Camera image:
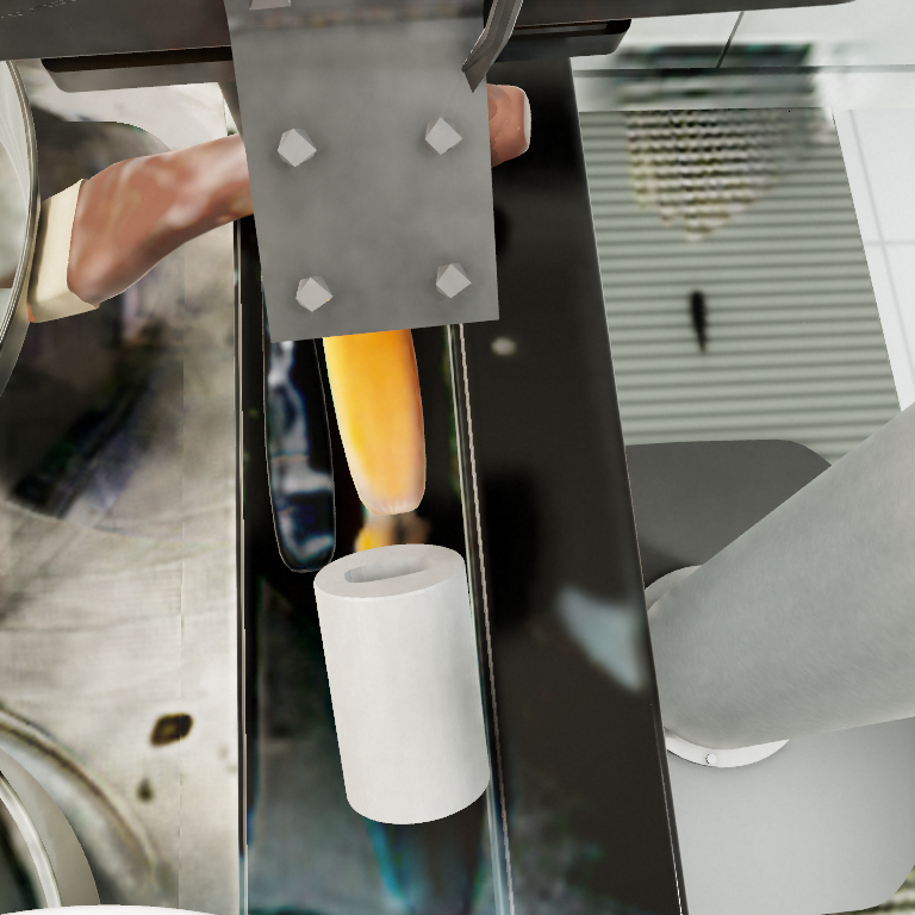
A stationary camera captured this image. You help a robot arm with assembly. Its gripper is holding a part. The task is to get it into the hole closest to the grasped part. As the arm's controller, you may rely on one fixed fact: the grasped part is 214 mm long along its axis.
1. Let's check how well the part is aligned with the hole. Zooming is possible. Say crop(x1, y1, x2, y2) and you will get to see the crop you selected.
crop(210, 360, 500, 650)
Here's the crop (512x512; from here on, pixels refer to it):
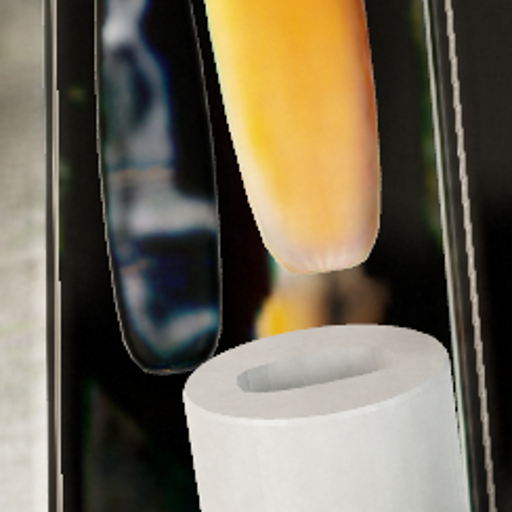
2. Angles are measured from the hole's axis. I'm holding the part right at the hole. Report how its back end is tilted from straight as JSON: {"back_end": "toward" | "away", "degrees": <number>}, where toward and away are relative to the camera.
{"back_end": "away", "degrees": 13}
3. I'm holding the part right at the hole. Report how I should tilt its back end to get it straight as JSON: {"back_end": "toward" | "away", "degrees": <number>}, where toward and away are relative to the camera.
{"back_end": "toward", "degrees": 13}
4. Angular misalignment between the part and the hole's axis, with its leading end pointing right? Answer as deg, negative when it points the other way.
2
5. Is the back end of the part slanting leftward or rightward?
It slants leftward.
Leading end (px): (328, 270)
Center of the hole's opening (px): (315, 368)
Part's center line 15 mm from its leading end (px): (305, 137)
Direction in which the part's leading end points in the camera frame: [0.17, 0.99, 0.01]
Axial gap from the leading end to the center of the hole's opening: 11 mm
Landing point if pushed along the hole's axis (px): (341, 363)
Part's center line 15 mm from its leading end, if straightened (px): (311, 139)
